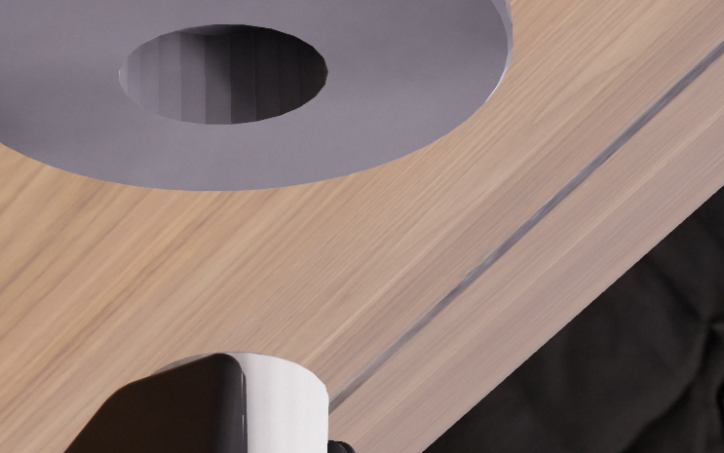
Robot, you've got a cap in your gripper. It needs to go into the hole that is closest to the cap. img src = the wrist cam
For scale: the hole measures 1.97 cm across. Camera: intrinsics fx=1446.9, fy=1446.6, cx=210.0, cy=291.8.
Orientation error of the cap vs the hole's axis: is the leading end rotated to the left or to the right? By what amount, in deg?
0 degrees
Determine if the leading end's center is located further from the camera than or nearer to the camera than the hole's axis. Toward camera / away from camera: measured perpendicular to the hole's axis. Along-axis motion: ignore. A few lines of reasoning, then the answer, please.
Leading end at [231, 397], hole at [223, 77]
Gap along the axis ≈ 31.0 mm
Pushed straight in, it lands at [224, 85]
Its miss has a component of 8.0 px further from the camera
Scale that way ≈ 4.99 px/mm
Offset = 8.0 / 4.99 = 1.6 mm
Answer: further
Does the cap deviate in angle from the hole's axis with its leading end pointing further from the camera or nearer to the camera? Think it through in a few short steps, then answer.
If it were straight, the cap would be seen about 74° from end-on
It's seen about 62° from end-on
Its back end leans 74 - 62 = 12° nearer to the camera, so its leading end points further from the camera
Answer: further
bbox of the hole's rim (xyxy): [119, 24, 328, 124]
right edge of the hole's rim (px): [328, 75]
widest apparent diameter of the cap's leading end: 193 px
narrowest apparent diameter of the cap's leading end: 92 px
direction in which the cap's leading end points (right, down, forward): [-0.01, -0.84, 0.54]
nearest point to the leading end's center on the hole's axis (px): [230, 392]
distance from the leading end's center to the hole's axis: 1.6 mm
